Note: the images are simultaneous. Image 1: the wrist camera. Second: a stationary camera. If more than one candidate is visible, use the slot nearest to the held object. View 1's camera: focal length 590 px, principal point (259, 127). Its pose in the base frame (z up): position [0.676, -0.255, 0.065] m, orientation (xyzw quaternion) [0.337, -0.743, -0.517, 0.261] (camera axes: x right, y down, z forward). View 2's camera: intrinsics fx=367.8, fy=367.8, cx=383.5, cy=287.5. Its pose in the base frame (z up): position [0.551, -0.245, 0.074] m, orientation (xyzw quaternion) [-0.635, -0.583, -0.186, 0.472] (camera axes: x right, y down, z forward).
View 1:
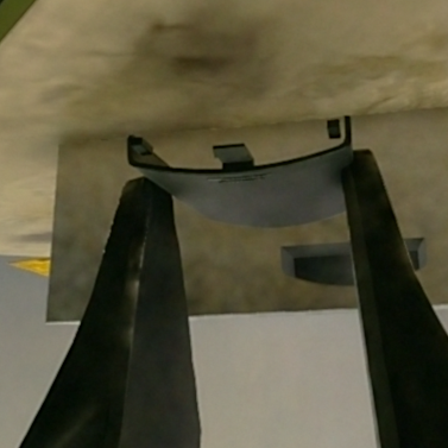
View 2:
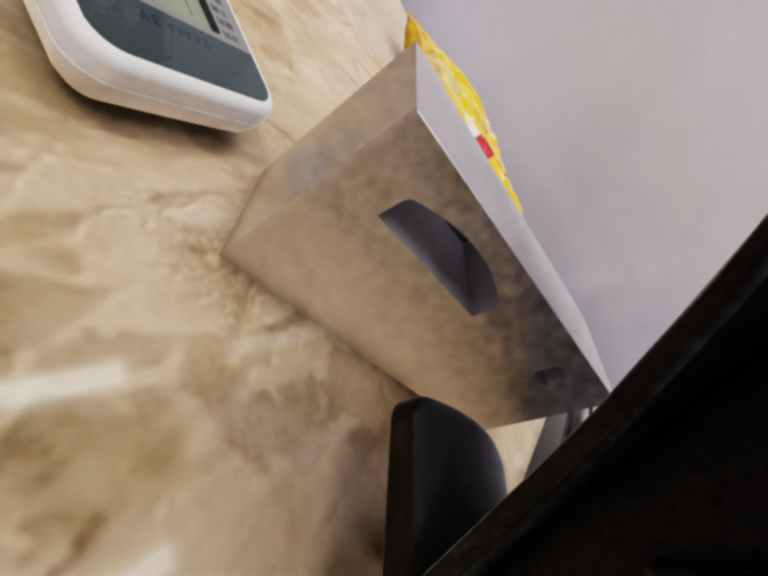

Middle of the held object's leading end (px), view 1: (280, 212)
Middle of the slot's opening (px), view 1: (353, 263)
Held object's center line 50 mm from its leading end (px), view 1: (243, 160)
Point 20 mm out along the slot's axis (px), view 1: (350, 255)
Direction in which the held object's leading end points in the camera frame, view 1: [0.16, 0.32, 0.93]
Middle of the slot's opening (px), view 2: (453, 262)
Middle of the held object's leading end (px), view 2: (459, 421)
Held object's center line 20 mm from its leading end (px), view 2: (467, 526)
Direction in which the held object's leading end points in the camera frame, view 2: [0.07, -0.73, 0.68]
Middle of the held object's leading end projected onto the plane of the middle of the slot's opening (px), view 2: (449, 312)
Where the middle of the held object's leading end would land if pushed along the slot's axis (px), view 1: (295, 230)
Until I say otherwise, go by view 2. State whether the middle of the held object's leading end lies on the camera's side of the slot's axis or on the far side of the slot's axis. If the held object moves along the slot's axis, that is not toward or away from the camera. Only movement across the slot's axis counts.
Far side
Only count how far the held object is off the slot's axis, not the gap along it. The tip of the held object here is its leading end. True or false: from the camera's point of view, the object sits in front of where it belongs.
False
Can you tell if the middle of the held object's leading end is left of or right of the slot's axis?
Left
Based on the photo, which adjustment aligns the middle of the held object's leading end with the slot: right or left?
Right
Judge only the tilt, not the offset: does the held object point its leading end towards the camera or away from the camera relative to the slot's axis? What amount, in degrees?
Away, 1°
